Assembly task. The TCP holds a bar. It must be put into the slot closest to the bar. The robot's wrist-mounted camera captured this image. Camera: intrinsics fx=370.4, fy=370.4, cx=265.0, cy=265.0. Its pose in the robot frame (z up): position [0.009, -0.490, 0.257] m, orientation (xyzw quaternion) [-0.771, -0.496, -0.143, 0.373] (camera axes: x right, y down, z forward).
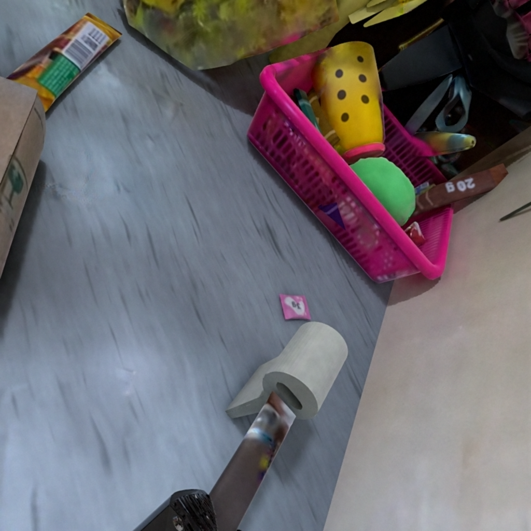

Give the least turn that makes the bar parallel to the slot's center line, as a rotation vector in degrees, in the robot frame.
[1, 0, -2]
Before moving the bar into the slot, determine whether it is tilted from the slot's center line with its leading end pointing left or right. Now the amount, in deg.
Left, 2°
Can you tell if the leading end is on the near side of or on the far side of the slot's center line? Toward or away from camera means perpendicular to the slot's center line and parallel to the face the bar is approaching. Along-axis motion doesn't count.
Far side
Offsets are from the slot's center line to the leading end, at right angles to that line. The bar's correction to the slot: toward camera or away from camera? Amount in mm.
Toward camera, 4.5 mm.
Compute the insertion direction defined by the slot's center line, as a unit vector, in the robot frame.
[-0.28, 0.96, 0.00]
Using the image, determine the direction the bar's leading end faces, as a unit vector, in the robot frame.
[-0.31, 0.95, -0.02]
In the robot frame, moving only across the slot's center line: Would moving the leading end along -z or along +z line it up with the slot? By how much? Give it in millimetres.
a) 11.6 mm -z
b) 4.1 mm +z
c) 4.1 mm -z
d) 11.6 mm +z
b
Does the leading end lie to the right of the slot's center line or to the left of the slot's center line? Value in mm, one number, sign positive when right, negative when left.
0.0
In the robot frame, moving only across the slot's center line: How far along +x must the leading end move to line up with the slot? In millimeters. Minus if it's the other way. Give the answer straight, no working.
-1.8
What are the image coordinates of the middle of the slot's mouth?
(289, 396)
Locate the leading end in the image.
(284, 403)
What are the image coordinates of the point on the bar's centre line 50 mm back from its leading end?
(242, 475)
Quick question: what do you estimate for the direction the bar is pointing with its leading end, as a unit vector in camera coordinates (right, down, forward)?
[0.47, -0.48, 0.74]
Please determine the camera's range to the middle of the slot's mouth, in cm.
24.3 cm
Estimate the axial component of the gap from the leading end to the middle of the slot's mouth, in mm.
3.2 mm
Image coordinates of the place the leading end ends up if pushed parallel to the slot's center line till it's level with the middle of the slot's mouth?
(286, 399)
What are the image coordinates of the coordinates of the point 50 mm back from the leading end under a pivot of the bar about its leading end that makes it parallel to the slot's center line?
(240, 474)
